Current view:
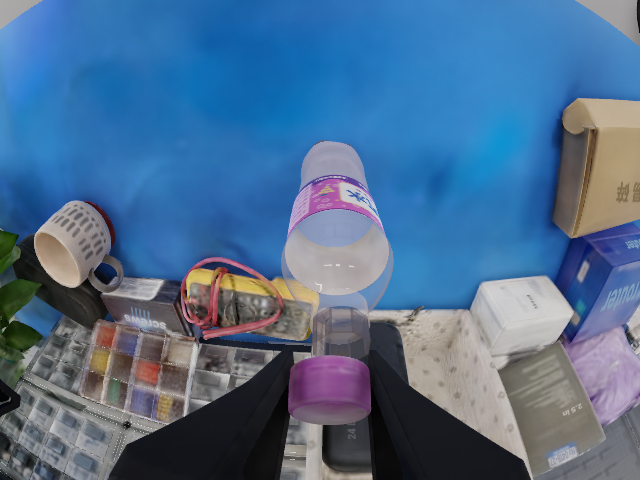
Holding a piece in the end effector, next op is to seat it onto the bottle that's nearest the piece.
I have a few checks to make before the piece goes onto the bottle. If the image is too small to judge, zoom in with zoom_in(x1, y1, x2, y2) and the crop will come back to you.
zoom_in(250, 270, 400, 420)
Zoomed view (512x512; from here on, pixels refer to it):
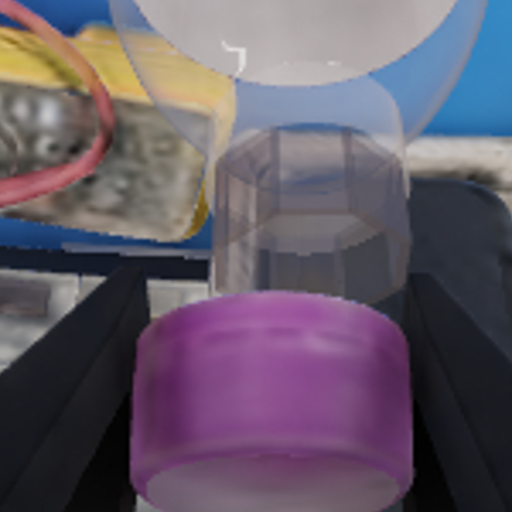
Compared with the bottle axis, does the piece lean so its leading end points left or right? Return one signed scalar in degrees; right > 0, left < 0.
0
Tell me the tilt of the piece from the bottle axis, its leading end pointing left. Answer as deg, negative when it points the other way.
0
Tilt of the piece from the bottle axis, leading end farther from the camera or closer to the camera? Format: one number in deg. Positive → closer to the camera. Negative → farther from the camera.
5
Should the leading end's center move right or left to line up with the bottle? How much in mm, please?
5 mm right
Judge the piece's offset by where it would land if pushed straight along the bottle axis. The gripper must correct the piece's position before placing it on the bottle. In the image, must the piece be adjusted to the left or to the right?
To the right
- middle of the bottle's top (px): (311, 268)
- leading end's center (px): (272, 354)
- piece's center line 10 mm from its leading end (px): (272, 436)
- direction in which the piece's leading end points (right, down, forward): [0.02, -0.62, 0.79]
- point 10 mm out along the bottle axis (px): (314, 338)
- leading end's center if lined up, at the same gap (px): (314, 353)
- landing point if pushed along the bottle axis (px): (271, 269)
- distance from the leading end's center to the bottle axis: 5 mm
